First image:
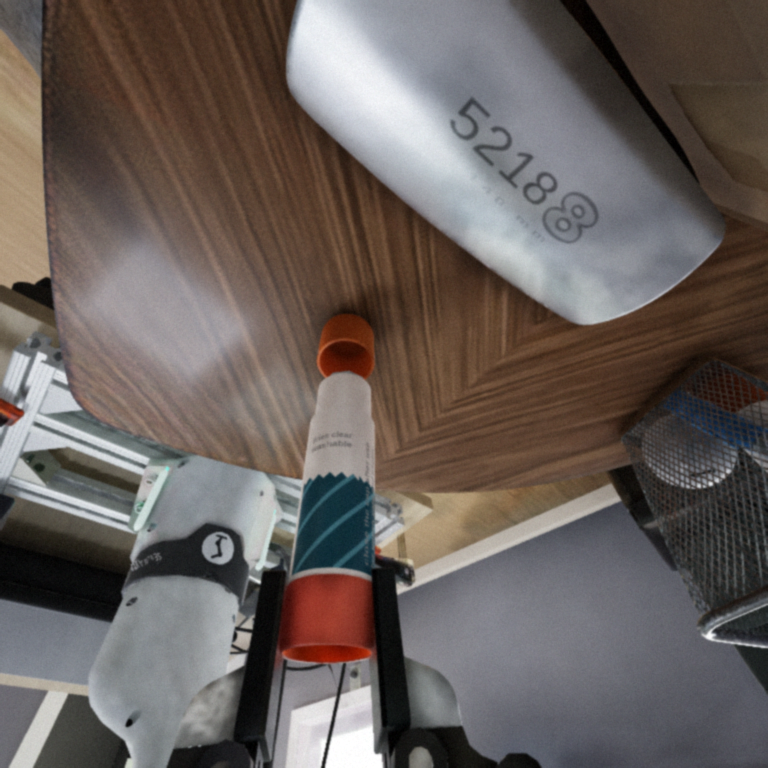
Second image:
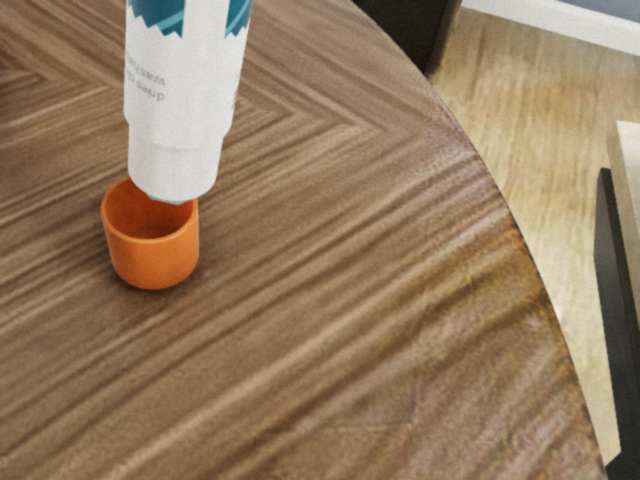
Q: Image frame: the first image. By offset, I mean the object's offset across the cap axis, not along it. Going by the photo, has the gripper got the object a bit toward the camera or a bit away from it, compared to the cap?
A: A bit away from the camera, 7 mm.
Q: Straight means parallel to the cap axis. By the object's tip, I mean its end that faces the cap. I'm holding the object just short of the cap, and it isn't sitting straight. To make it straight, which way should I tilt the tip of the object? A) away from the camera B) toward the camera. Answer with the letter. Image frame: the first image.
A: A
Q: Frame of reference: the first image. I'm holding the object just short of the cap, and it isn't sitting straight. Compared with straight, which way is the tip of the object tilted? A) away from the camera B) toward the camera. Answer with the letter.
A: B
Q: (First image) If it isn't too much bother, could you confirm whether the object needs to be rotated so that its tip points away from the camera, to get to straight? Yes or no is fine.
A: Yes
